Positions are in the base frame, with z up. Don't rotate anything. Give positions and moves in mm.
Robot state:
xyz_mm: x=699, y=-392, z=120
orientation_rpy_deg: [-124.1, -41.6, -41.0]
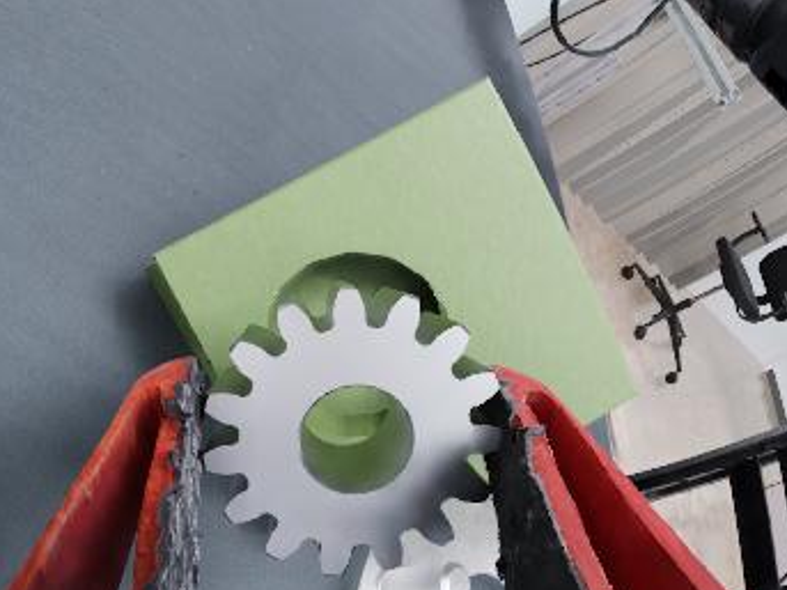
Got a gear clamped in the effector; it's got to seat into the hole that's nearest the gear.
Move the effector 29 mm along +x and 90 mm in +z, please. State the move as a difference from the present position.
x=29, y=0, z=90
